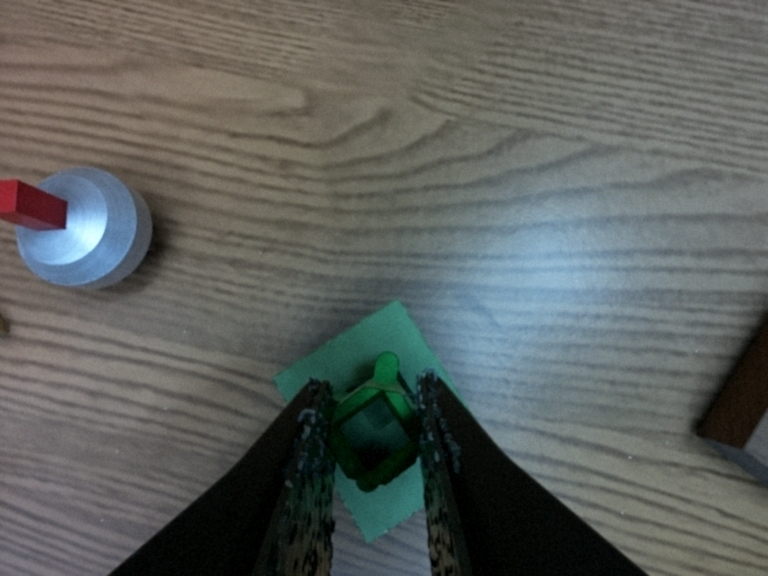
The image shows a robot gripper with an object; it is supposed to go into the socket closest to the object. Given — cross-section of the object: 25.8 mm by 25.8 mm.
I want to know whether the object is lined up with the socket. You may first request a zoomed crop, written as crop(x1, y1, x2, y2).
crop(220, 220, 510, 510)
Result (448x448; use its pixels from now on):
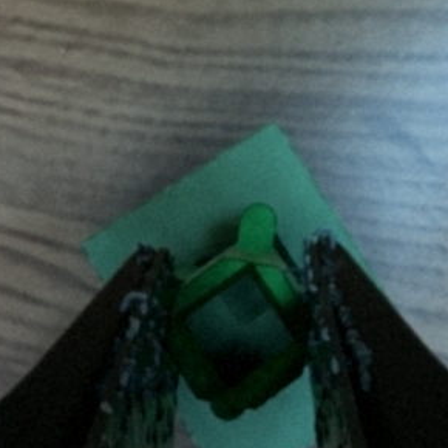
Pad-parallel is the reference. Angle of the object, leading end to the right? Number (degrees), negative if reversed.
0
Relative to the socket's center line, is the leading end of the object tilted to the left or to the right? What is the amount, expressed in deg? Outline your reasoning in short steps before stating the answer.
Leading end at (248, 290)
30 mm back along its center line: (242, 313)
If it were straight, that would be at (241, 320)
The difference has a component of 1.0 px to the right
At about 6.52 px/mm, that's 1.0 / 6.52 = 0.2 mm
Its tail end leans asin(0.2 / 30) = 0° that way
=> 0°
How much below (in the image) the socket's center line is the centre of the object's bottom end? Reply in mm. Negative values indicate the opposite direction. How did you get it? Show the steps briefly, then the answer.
Leading end at (248, 290), socket at (244, 317)
Gap along the axis ≈ 0.6 mm
Pushed straight in, it lands at (248, 289)
Its miss has a component of 28.0 px toward the top of the picture
Scale that way ≈ 5.14 px/mm
Offset = 28.0 / 5.14 = 5.4 mm
=> -5.4
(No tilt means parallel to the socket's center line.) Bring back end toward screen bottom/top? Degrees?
Toward screen bottom, 2°
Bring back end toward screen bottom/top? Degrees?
Toward screen bottom, 2°
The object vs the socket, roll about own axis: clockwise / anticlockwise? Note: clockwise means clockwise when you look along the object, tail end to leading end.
anticlockwise
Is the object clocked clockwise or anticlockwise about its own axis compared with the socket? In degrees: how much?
anticlockwise, 3°
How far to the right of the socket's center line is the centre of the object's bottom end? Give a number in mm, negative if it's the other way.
+0.8
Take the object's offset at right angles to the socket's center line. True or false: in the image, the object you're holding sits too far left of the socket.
False
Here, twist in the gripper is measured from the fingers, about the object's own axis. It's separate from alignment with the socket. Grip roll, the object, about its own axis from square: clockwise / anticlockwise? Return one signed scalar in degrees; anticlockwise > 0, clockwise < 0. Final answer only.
+32
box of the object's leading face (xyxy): [159, 199, 338, 385]
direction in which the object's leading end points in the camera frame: [0.02, 0.17, 0.98]
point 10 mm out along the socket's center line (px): (242, 328)
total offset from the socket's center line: 5.5 mm
